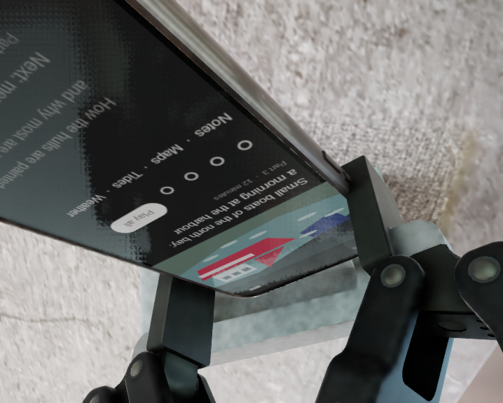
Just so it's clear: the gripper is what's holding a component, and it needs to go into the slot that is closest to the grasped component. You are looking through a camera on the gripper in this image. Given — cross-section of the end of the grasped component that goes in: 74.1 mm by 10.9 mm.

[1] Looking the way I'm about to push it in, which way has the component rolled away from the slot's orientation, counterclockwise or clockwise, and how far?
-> Counterclockwise, 2°.
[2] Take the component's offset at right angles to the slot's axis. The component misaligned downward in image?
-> No
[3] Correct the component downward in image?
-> Yes
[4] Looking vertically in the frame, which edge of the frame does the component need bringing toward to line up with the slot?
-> The bottom edge
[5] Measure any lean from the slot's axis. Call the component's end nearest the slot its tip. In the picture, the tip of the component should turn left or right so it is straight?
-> left
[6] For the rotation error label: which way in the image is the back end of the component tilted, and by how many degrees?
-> Left, 15°
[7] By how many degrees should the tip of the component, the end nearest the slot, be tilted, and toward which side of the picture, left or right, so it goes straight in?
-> 15° to the left
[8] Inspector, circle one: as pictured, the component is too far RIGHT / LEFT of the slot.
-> Right
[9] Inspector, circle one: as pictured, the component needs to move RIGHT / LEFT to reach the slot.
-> Left
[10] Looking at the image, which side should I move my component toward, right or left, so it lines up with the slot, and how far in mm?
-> Left, 23.5 mm
